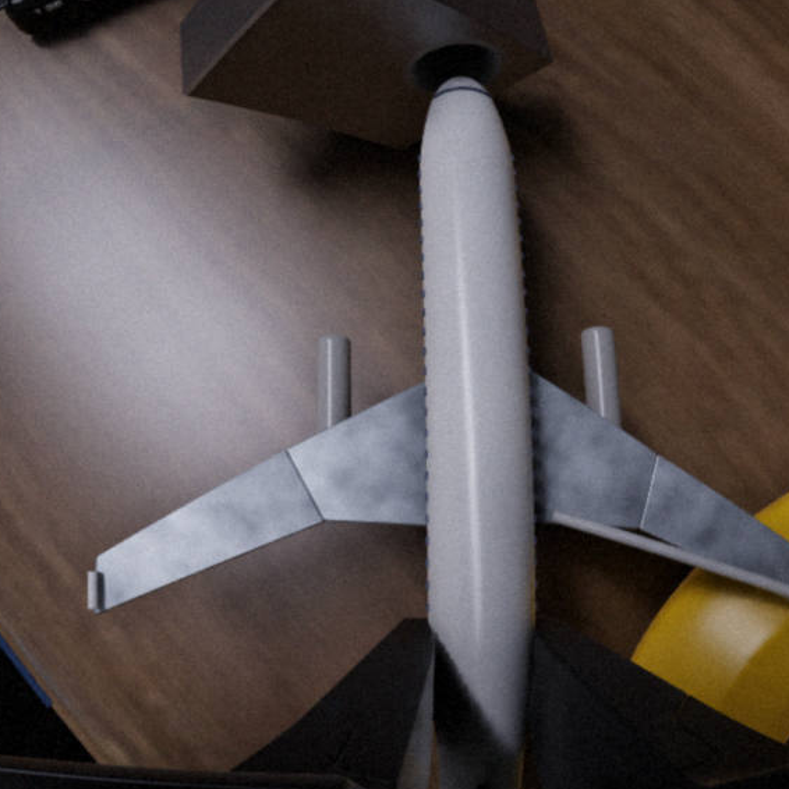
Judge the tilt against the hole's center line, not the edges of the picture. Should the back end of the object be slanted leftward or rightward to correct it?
It should be slanted rightward.

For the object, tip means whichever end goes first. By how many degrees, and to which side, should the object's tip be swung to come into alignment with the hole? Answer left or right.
5 degrees, left

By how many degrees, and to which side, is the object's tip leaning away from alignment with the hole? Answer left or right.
5 degrees, right

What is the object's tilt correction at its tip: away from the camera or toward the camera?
The tip needs 6° toward the camera.

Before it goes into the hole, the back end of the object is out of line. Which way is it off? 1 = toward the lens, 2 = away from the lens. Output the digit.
1

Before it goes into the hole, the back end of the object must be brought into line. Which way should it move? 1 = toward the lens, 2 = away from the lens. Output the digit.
2
